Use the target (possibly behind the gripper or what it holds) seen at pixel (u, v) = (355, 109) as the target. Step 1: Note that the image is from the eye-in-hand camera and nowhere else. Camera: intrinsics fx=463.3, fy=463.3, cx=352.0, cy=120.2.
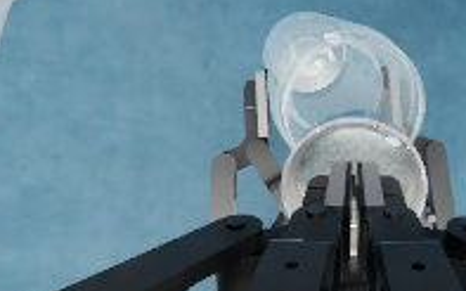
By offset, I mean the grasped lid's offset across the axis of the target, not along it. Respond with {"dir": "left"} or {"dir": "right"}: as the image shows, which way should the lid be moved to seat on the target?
{"dir": "right"}

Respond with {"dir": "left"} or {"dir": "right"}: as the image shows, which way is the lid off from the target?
{"dir": "left"}

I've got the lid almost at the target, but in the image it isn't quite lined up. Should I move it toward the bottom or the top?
top

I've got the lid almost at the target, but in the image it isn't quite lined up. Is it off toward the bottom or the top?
bottom

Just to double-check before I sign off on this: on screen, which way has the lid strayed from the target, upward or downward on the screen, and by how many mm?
Downward, 19 mm

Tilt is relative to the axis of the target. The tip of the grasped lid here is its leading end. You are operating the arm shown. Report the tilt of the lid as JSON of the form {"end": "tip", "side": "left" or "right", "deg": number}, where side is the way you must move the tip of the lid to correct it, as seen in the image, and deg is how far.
{"end": "tip", "side": "left", "deg": 12}

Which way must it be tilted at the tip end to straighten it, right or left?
left
